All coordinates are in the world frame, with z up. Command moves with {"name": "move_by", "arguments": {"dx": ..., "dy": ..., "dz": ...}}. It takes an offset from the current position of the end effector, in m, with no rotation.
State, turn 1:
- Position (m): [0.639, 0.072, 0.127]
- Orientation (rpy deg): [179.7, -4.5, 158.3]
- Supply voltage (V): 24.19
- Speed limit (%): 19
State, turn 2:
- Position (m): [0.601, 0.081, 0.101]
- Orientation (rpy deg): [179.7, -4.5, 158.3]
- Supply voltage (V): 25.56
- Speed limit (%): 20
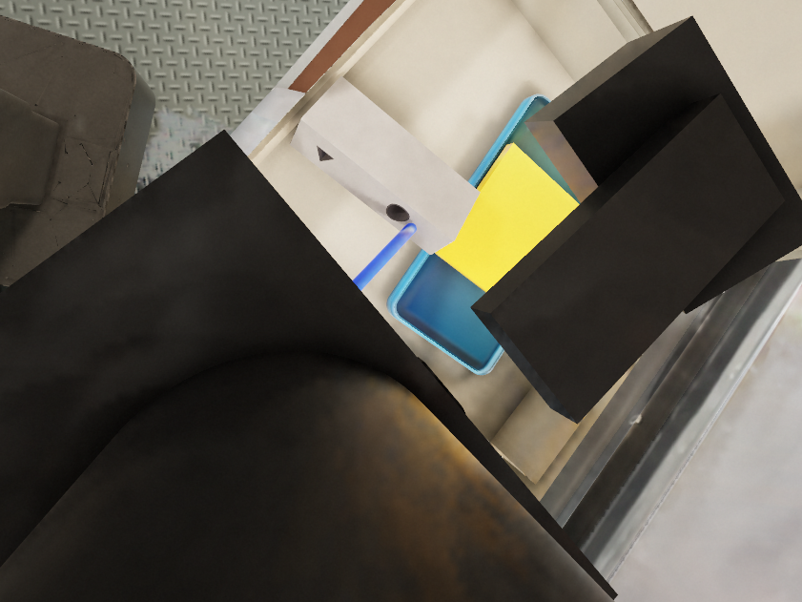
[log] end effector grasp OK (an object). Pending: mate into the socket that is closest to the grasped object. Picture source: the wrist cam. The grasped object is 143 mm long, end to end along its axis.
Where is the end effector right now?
[0.601, 0.081, 0.101]
